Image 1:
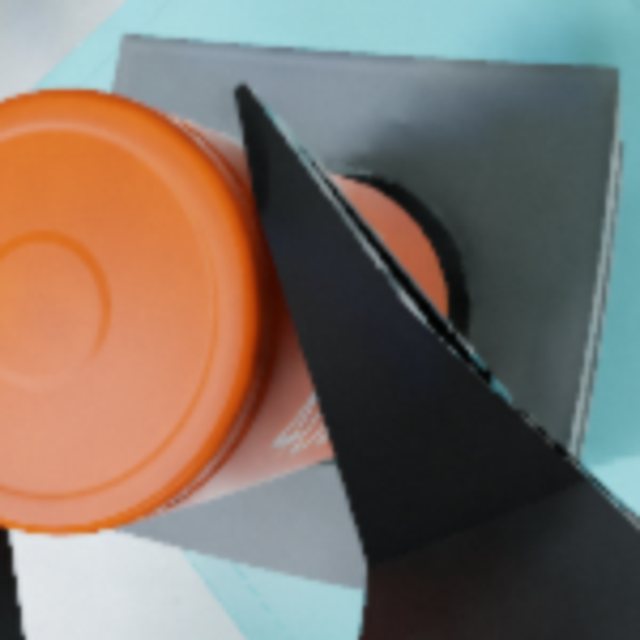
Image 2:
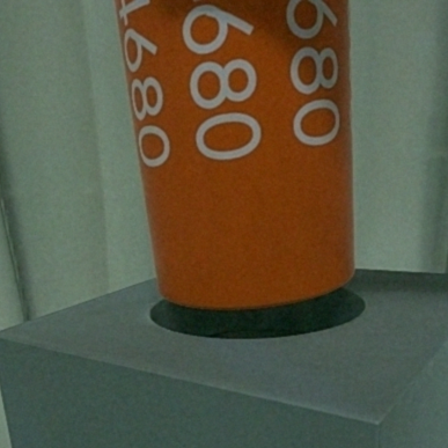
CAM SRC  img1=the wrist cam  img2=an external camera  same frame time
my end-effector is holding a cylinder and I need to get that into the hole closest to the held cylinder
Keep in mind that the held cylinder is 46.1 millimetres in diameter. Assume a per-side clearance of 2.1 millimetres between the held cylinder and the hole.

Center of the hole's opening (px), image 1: [316, 315]
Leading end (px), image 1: [307, 316]
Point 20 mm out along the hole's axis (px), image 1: [282, 318]
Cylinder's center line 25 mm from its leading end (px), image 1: [248, 317]
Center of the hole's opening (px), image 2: [254, 304]
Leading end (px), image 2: [253, 278]
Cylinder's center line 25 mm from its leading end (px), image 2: [244, 170]
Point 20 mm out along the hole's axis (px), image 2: [250, 221]
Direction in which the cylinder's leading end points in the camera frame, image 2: [0.14, 0.93, 0.35]
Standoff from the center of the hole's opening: 6.5 mm
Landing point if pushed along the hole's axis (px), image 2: [254, 304]
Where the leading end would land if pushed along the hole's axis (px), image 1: [317, 316]

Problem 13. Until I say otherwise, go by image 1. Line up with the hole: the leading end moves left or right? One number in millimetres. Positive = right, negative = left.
-0.2

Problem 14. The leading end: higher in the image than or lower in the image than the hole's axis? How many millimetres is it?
0.0 mm

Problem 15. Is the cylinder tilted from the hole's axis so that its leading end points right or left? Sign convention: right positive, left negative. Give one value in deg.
4

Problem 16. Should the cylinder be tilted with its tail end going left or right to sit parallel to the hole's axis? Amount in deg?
Right, 4 degrees

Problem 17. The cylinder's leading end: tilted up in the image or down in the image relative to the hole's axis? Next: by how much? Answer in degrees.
Down, 1 degree

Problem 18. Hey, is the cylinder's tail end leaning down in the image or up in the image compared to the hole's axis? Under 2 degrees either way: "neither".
neither

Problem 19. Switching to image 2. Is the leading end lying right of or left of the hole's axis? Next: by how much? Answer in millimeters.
Right, 0.1 mm
